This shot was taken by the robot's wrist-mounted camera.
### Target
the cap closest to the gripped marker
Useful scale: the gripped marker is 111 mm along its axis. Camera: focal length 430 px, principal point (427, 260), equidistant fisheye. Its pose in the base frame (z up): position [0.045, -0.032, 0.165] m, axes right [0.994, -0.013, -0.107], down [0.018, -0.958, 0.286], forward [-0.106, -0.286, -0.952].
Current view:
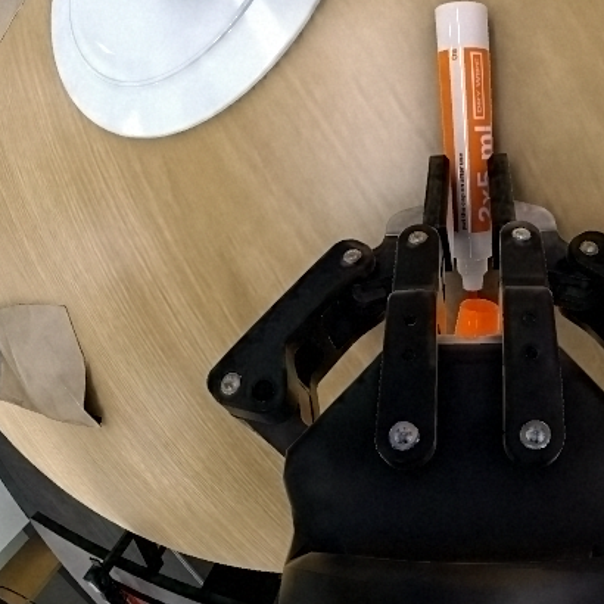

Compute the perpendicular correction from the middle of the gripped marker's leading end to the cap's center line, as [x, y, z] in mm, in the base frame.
[2.8, -0.2, 0.2]

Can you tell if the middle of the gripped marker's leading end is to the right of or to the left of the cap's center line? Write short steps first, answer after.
Leading end at (473, 300), cap at (479, 305)
Gap along the axis ≈ 1.7 mm
Pushed straight in, it lands at (472, 304)
Its miss has a component of 7.2 px to the left
Scale that way ≈ 2.54 px/mm
Offset = 7.2 / 2.54 = 2.8 mm
Final answer: left

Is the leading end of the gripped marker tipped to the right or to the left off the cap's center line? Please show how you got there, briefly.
Leading end at (473, 300)
50 mm back along its center line: (469, 172)
If it were straight, that would be at (484, 172)
The difference has a component of 15.2 px to the left
At about 2.76 px/mm, that's 15.2 / 2.76 = 5.5 mm
Its tail end leans asin(5.5 / 50) = 6° that way, so its leading end points to the right
Final answer: right

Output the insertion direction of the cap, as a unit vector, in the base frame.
[-0.07, -1.00, 0.00]
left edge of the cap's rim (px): (463, 303)
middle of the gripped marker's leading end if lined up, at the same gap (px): (480, 301)
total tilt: 6°
